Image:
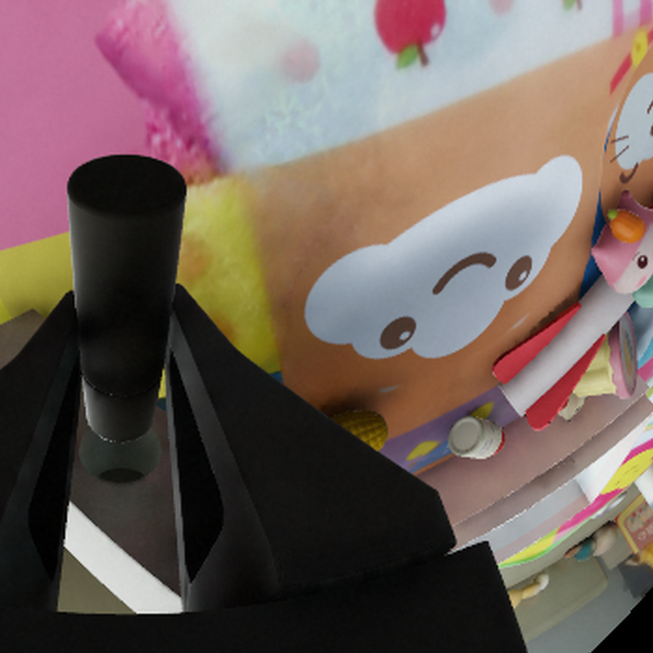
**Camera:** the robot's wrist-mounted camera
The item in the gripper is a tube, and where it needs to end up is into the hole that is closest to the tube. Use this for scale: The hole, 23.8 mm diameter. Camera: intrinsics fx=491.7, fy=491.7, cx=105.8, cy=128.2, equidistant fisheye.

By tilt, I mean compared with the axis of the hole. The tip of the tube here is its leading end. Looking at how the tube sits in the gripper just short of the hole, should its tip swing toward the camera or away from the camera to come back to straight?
Its tip should swing 6° toward the camera.

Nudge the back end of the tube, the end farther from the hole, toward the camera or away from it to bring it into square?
Away from it
